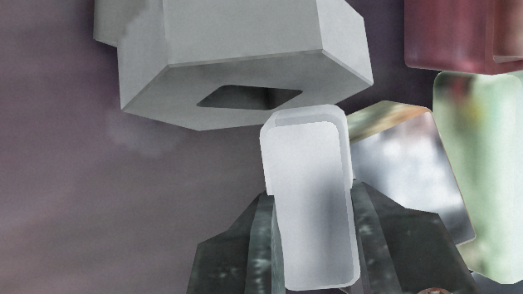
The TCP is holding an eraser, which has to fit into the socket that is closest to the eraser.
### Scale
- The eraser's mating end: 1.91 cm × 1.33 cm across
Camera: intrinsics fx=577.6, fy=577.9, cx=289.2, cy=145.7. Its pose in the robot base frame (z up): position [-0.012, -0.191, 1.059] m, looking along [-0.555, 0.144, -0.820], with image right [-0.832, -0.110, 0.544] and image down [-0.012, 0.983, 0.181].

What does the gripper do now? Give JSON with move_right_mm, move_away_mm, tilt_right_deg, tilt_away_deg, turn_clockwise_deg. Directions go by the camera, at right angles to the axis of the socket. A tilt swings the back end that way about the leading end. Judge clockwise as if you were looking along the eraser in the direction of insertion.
{"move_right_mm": -12.2, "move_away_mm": 15.5, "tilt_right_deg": -1, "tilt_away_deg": -26, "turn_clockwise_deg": 43}

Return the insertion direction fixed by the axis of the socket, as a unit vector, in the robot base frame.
[0.00, -0.91, -0.41]

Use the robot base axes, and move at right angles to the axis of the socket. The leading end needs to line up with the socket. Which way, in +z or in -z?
-z

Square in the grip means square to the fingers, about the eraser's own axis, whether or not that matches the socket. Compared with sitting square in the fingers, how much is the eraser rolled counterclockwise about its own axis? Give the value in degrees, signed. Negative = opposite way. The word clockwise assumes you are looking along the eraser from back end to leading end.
8

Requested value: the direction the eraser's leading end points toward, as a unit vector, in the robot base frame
[0.25, -0.97, -0.04]

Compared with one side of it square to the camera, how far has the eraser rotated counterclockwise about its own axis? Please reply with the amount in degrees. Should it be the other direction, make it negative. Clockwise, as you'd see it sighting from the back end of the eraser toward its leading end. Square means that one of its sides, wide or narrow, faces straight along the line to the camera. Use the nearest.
7
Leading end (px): (302, 110)
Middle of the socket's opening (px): (249, 98)
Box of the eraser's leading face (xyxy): [261, 101, 340, 120]
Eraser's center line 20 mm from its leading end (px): (312, 194)
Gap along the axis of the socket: 9.1 mm
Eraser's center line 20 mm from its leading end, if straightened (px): (314, 198)
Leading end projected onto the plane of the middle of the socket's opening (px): (297, 72)
